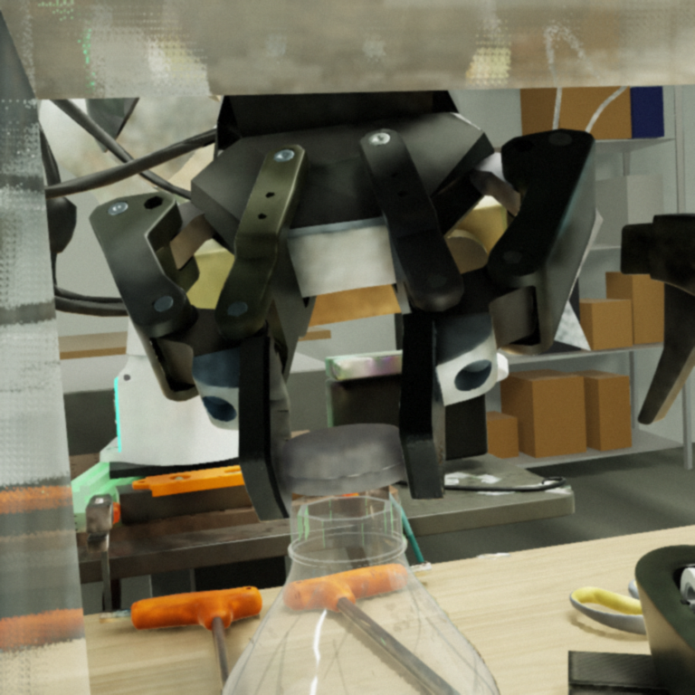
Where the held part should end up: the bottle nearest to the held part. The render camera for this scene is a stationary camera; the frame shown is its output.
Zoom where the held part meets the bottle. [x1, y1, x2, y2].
[270, 410, 470, 610]
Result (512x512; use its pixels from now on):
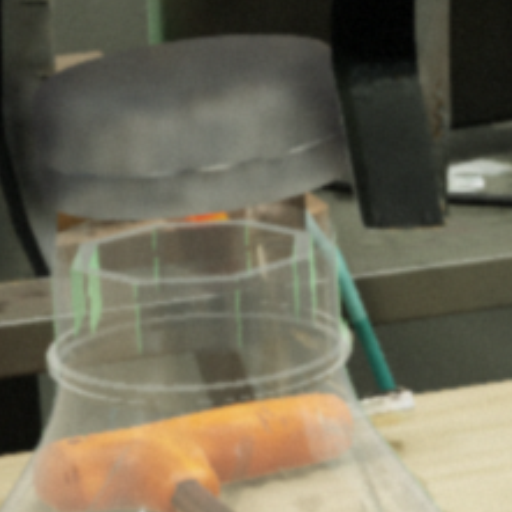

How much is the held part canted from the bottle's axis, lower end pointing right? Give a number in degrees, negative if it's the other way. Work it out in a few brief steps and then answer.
Lower end at [200, 177]
10 mm back along its center line: [184, 59]
If it were straight, that would be at [192, 58]
The difference has a component of 8.1 px left
At about 12.15 px/mm, that's 8.1 / 12.15 = 0.7 mm
Its top leans asin(0.7 / 10) = 4° that way, so its lower end points right
Answer: +4

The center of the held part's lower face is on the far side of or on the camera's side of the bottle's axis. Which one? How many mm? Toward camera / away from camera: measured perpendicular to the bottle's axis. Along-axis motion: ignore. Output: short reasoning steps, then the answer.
Lower end at [200, 177], bottle at [192, 250]
Gap along the axis ≈ 6.7 mm
Pushed straight on, it lands at [205, 256]
Its miss has a component of 6.8 px towards the camera
Scale that way ≈ 3.04 px/mm
Offset = 6.8 / 3.04 = 2.2 mm
Answer: camera's side, 2.2 mm

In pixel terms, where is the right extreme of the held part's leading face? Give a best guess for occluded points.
[358, 156]

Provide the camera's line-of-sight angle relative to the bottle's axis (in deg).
76°

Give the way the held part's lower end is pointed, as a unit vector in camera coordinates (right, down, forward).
[0.13, 0.99, 0.10]

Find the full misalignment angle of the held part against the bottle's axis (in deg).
4°
